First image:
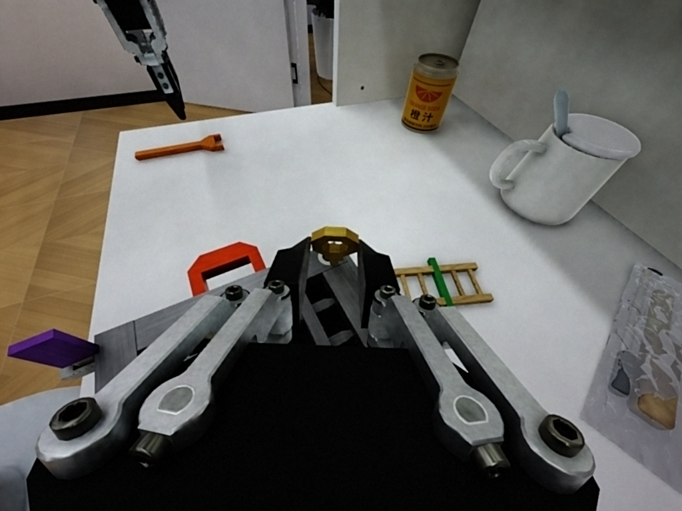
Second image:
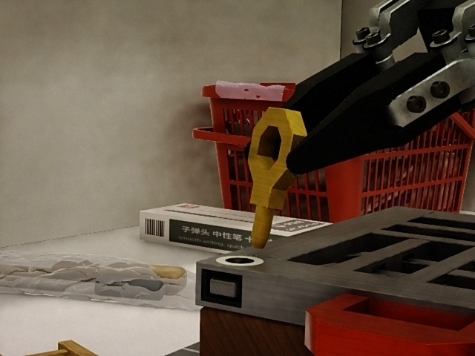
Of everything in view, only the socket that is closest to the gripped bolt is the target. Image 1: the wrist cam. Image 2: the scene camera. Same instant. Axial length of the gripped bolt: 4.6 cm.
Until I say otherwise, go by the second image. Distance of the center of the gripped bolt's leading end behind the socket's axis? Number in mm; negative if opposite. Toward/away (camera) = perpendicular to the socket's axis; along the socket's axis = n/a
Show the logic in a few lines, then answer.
The second image: leading end at (258, 247), socket at (239, 260)
The first image: leading end at (333, 264), socket at (328, 256)
Let g be the gap along the axis, d the offset away from the second image's camera, and s the offset to the right in the second image
s ≈ 5.7 mm
In the second image it looks 4.2 mm out along the axis: 0.98 g + 0.21 d = 4.2
In the first image it looks 3.6 mm across the axis (right is positive): 0.86 d - 0.5 s = 3.6
Solving: g = 2.7 mm, d = 7.5 mm
=> +7.5
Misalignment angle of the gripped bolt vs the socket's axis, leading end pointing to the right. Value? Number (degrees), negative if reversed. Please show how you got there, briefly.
Leading end at (258, 247)
30 mm back along its center line: (275, 156)
If it were straight, that would be at (260, 155)
The difference has a component of 15.2 px to the right
At about 3.12 px/mm, that's 15.2 / 3.12 = 4.9 mm
Its top leans asin(4.9 / 30) = 9° that way, so its leading end points to the left
=> -9
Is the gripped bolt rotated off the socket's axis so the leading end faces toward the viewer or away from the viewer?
toward
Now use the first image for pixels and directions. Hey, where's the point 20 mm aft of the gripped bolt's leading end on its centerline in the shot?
(334, 252)
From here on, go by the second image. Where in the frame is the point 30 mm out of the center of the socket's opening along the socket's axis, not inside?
(242, 166)
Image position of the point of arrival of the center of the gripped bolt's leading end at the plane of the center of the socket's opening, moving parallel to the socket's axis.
(257, 256)
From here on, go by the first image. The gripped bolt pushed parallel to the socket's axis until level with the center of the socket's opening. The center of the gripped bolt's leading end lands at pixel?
(333, 266)
